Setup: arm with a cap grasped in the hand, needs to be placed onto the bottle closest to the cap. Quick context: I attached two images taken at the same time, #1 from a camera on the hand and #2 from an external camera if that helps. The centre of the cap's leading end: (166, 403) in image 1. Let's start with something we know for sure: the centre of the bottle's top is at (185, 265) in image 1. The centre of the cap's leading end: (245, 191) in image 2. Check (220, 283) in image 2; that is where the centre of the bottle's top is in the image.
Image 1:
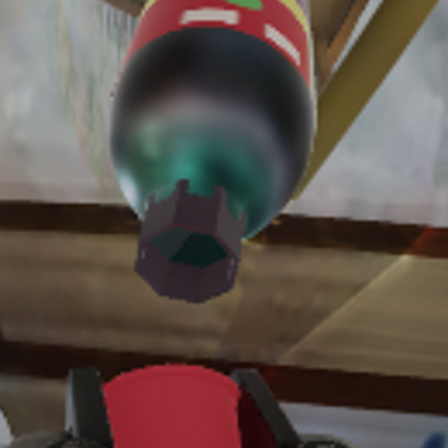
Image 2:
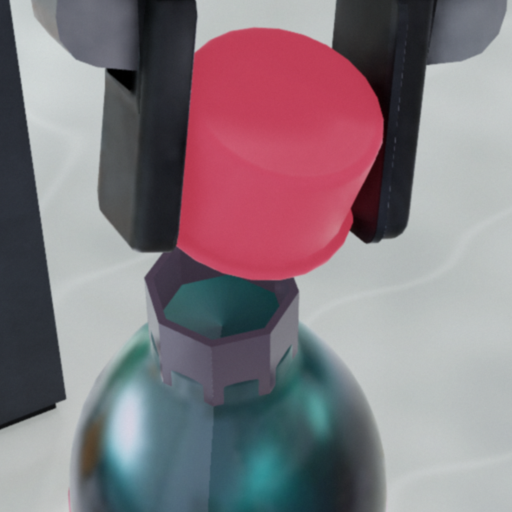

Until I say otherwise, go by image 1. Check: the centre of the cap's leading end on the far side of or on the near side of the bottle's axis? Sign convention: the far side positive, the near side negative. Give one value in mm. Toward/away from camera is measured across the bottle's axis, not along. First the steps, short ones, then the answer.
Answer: Image 1: leading end at (166, 403), bottle at (185, 265)
Image 2: leading end at (245, 191), bottle at (220, 283)
Let g be the gap along the axis, d the offset away from image 1's camera, and s the offset to the right in image 1
s ≈ 1.4 mm
In image 1 it looks 30.2 mm out along the axis: 0.68 g + 0.74 d = 30.2
In image 2 it looks 13.7 mm out along the axis: 0.62 g - 0.75 d + 0.21 s = 13.7
Solving: g = 33.6 mm, d = 9.9 mm
Answer: 9.9
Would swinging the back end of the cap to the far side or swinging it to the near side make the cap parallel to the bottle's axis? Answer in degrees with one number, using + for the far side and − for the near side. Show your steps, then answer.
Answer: If it were straight, the cap would be seen about 53° from end-on
It's seen about 61° from end-on
Its back end leans 61 - 53 = 8° to the far side, so its leading end points to the near side
Answer: -8
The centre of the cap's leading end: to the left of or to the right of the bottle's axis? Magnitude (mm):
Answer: right, 1.4 mm
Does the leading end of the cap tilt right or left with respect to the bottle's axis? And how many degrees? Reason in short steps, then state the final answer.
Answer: Leading end at (166, 403)
10 mm back along its center line: (169, 445)
If it were straight, that would be at (158, 441)
The difference has a component of 11.3 px right
At about 4.73 px/mm, that's 11.3 / 4.73 = 2.4 mm
Its back end leans asin(2.4 / 10) = 14° that way, so its leading end points left
Answer: left, 14 degrees
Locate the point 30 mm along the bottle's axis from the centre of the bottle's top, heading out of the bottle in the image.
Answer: (167, 360)
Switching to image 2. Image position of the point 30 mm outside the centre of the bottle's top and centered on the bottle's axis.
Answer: (218, 163)
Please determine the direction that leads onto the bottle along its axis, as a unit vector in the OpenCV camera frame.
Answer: [0.06, 0.65, 0.75]
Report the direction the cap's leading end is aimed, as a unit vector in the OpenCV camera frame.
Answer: [-0.20, 0.60, 0.78]
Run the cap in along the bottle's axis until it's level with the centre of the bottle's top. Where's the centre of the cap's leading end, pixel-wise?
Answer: (246, 327)
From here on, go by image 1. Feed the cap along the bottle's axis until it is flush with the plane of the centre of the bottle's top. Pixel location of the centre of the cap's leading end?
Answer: (186, 296)
